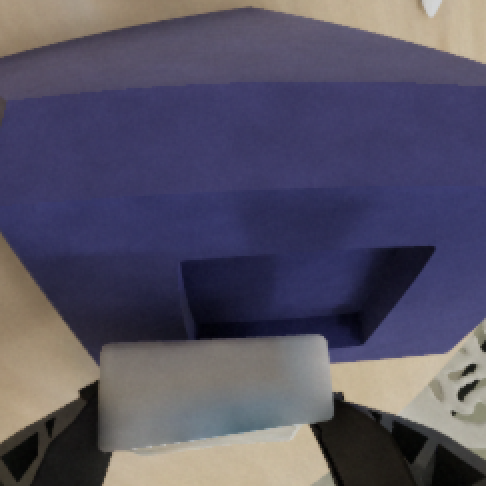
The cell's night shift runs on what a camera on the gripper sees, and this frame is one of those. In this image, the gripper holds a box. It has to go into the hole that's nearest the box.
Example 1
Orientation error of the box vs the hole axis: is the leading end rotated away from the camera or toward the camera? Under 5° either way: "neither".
neither

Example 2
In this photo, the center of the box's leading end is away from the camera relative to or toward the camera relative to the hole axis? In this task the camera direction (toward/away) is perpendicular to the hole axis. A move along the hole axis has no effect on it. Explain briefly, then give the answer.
Leading end at (214, 367), hole at (292, 313)
Gap along the axis ≈ 7.4 mm
Pushed straight in, it lands at (213, 341)
Its miss has a component of 21.9 px away from the camera
Scale that way ≈ 1.3 px/mm
Offset = 21.9 / 1.3 = 16.8 mm
So: Away

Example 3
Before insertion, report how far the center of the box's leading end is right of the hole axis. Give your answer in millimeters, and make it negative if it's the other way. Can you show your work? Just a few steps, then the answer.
Leading end at (214, 367), hole at (292, 313)
Gap along the axis ≈ 7.4 mm
Pushed straight in, it lands at (213, 341)
Its miss has a component of 81.2 px left
Scale that way ≈ 3.84 px/mm
Offset = 81.2 / 3.84 = 21.1 mm
So: -21.1

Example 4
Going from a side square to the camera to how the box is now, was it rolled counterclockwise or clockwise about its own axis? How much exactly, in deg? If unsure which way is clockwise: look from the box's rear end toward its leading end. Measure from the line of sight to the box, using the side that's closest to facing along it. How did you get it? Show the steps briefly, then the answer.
Across its leading end, its midline runs from (122, 369) to (308, 363)
Square to the camera, that would run from (121, 369) to (307, 363)
So it's rolled about 1° counterclockwise
So: 1° counterclockwise

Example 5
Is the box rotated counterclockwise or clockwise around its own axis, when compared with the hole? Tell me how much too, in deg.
0°
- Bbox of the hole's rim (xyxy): [170, 245, 438, 358]
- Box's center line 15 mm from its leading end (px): (216, 421)
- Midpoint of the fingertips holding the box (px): (212, 394)
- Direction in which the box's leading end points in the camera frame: [-0.04, -0.92, 0.38]
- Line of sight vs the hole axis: 69°
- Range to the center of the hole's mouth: 13.8 cm
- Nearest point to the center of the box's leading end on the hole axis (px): (295, 341)
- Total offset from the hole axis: 27.0 mm
